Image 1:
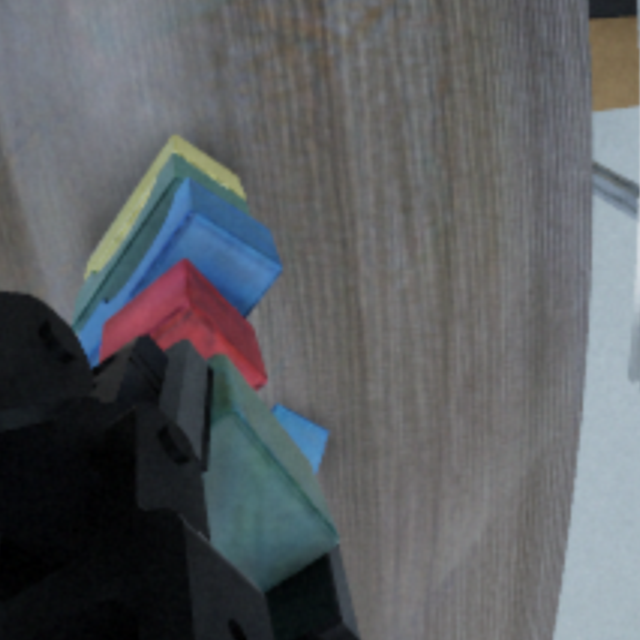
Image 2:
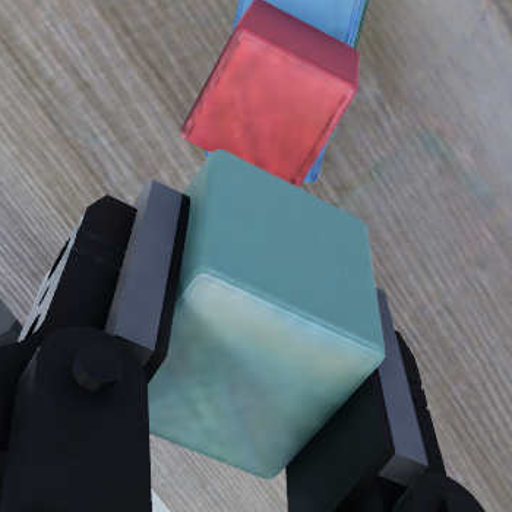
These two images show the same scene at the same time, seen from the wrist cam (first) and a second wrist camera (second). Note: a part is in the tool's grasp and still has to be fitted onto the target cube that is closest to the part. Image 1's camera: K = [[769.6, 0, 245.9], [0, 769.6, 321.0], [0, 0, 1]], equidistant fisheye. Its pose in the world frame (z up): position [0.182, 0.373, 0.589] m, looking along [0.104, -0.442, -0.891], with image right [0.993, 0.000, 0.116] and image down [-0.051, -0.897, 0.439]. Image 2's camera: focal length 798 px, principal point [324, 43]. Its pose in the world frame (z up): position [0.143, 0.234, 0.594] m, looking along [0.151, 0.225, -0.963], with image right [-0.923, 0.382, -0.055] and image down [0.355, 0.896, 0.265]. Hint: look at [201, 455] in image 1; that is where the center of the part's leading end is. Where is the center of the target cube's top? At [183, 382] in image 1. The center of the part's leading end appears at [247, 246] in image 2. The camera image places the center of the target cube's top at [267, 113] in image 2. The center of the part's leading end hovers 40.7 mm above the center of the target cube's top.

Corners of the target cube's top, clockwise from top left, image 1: [95, 380], [190, 302], [270, 384], [177, 453]
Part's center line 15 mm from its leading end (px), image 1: [206, 492]
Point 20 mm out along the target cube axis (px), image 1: [187, 430]
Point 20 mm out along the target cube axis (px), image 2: [253, 150]
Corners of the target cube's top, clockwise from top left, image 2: [237, 24], [358, 88], [294, 198], [178, 138]
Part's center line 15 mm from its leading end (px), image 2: [241, 311]
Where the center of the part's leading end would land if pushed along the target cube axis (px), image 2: [275, 150]
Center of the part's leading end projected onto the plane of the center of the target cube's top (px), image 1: [189, 350]
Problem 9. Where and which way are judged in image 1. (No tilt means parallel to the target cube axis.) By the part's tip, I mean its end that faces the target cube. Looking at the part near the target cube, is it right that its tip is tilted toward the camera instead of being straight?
No
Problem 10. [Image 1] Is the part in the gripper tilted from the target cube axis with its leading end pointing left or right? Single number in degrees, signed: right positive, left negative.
0.1
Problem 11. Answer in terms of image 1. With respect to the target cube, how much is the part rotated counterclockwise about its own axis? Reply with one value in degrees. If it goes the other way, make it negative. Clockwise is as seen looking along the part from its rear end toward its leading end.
-5.2
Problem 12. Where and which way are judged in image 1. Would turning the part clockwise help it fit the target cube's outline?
No.
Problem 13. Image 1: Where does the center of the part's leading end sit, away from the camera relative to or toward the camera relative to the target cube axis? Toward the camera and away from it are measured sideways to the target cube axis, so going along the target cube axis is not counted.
Toward
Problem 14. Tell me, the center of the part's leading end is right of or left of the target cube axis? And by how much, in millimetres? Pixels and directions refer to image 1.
Right, 2 mm
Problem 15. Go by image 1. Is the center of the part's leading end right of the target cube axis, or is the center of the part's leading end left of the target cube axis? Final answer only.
Right
